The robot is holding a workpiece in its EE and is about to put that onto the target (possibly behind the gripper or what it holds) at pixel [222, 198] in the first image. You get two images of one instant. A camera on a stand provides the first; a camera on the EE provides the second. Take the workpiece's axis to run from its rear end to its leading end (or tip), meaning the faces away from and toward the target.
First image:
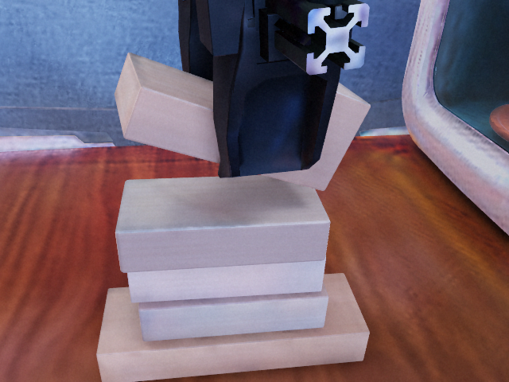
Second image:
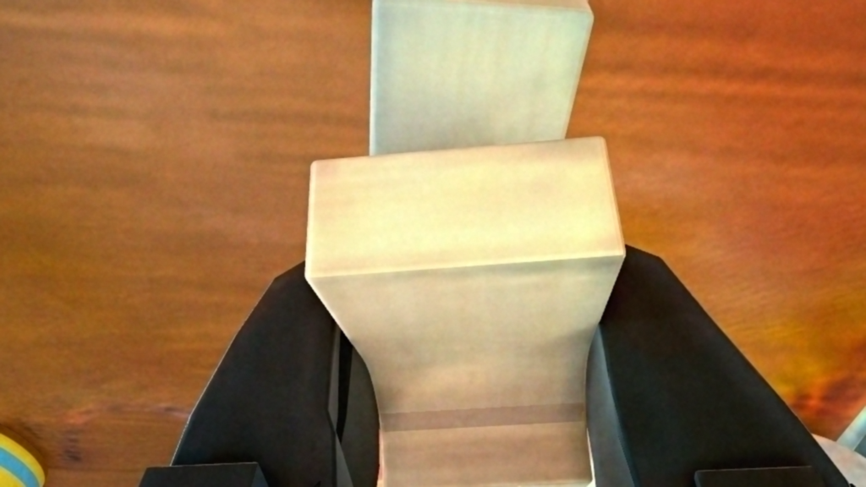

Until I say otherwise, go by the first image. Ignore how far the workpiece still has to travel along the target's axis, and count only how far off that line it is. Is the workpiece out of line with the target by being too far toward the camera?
No
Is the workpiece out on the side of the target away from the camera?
Yes
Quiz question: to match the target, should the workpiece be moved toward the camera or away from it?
Toward it
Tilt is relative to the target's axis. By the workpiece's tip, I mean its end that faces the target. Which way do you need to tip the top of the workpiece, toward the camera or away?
toward
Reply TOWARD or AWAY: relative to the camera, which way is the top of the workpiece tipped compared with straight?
AWAY
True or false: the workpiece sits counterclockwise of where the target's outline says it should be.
True.
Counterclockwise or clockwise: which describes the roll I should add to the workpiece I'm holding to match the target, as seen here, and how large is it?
Clockwise, 10.6°.
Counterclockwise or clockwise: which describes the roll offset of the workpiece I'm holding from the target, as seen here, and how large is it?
Counterclockwise, 10.6°.
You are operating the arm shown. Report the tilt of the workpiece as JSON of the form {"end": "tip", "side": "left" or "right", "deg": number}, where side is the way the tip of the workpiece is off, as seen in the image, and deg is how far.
{"end": "tip", "side": "left", "deg": 22.3}
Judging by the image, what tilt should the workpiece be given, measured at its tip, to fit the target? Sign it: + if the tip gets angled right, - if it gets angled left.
22.3°
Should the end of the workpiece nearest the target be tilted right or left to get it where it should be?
right
